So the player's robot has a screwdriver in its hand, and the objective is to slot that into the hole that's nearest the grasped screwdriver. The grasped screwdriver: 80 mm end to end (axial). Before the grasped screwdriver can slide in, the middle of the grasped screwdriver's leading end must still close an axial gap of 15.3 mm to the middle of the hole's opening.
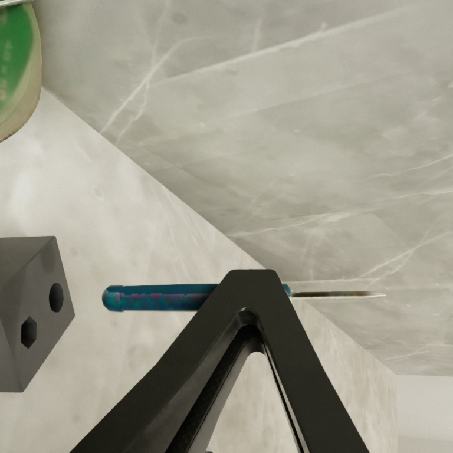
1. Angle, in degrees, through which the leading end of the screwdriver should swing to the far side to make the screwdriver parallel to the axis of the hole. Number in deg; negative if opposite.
-4
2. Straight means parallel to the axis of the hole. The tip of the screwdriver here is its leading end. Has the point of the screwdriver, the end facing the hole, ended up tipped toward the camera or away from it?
Away from it
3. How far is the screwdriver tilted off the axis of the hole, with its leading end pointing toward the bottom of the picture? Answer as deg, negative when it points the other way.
0
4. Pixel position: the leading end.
(104, 298)
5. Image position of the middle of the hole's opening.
(56, 297)
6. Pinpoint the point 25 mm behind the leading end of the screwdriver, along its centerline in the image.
(185, 297)
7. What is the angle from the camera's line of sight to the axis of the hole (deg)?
63
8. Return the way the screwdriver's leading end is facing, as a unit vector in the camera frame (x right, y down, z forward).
[-0.98, 0.04, 0.20]
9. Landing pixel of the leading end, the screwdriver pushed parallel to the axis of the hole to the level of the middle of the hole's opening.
(56, 299)
